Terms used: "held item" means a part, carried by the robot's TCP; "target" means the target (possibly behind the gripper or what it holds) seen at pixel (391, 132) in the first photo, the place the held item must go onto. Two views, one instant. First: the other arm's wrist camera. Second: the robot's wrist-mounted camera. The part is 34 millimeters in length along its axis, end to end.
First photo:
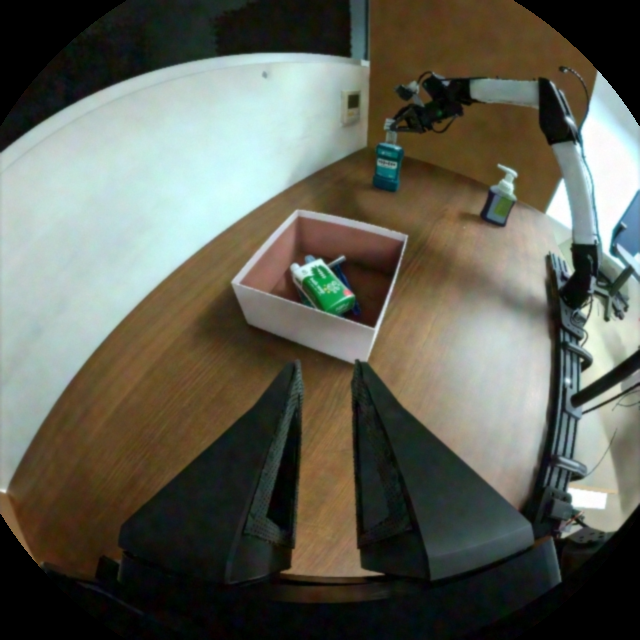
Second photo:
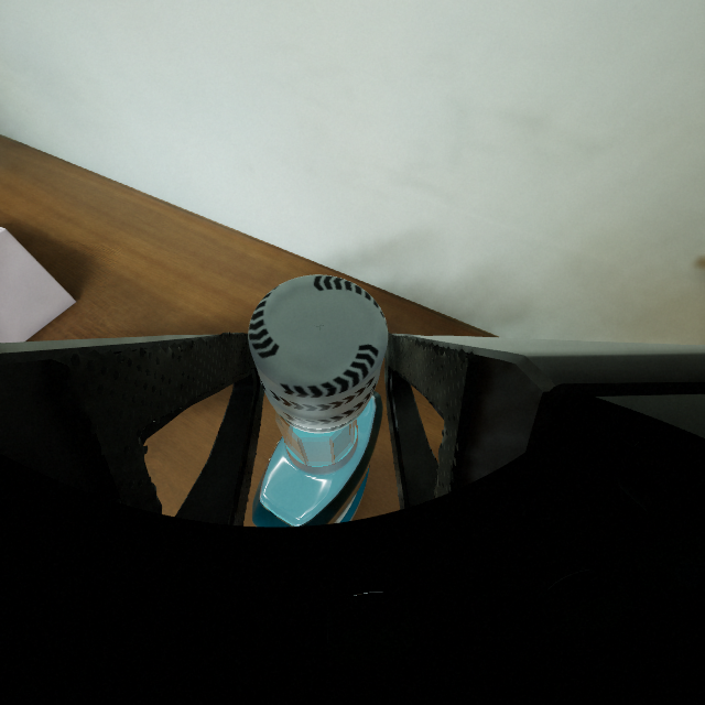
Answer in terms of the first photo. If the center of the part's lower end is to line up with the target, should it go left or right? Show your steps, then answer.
Leading end at [389, 131], target at [391, 132]
Gap along the axis ≈ 3.6 mm
Pushed straight on, it lands at [389, 132]
Its miss has a component of 2.2 px left
Scale that way ≈ 0.39 px/mm
Offset = 2.2 / 0.39 = 5.6 mm
So: Right

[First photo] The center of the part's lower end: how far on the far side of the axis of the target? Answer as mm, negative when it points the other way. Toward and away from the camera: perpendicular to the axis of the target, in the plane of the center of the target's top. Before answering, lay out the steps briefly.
The first photo: leading end at [389, 131], target at [391, 132]
The second photo: leading end at [320, 382], target at [316, 403]
Let g be the gap along the axis, d the offset away from the first photo's camera, and s the offset to the right in the first photo
s ≈ -5.8 mm
In the first photo it looks 3.5 mm out along the axis: 0.98 g + 0.2 d = 3.5
In the second photo it looks 2.6 mm across the axis (right is positive): 0.91 d - 0.42 s = 2.6
Solving: g = 3.5 mm, d = 0.2 mm
So: 0.2

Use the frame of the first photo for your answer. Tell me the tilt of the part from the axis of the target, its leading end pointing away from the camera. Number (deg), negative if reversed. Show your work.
If it were straight, the part would be seen about 79° from end-on
It's seen about 84° from end-on
Its rear end leans 84 - 79 = 5° farther from the camera, so its leading end points closer to the camera
So: -5

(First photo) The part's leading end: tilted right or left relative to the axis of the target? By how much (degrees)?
Left, 7°

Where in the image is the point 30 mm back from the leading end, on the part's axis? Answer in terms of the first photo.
[392, 120]

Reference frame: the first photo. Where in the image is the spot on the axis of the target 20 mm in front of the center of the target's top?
[392, 125]

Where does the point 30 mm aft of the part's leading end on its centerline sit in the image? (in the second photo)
[319, 334]

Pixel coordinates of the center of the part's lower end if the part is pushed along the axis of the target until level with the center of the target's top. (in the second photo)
[321, 387]
